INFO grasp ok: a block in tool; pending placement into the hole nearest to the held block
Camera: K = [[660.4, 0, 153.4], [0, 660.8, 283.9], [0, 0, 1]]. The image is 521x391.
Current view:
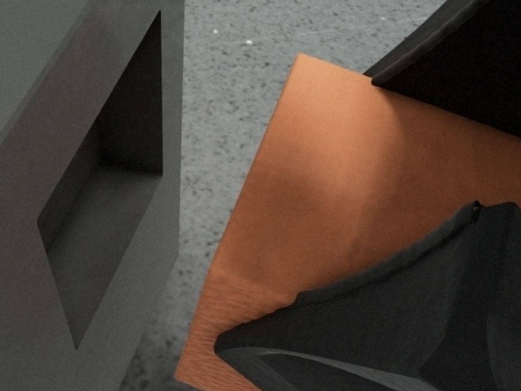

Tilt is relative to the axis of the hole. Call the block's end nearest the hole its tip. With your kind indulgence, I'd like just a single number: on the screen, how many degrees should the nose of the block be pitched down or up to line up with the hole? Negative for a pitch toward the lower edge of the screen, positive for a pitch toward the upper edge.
-3°
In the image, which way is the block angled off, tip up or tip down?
Tip up
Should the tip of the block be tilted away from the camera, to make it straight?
Yes
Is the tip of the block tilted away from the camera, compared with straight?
No
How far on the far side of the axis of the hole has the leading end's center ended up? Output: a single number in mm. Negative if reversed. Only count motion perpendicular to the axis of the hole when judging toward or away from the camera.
-0.3
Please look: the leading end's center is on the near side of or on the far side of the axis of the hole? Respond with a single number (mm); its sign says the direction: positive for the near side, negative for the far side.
0.3
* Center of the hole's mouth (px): [115, 192]
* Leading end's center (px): [230, 227]
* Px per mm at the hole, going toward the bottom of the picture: 4.0
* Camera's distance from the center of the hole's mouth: 17.0 cm
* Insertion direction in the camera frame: [-0.93, -0.32, 0.20]
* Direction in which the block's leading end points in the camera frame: [-0.93, -0.36, 0.10]
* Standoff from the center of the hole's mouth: 30.8 mm
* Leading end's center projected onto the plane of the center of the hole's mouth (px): [115, 191]
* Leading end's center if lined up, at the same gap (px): [230, 228]
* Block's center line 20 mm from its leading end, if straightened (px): [310, 252]
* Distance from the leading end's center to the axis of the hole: 0.5 mm
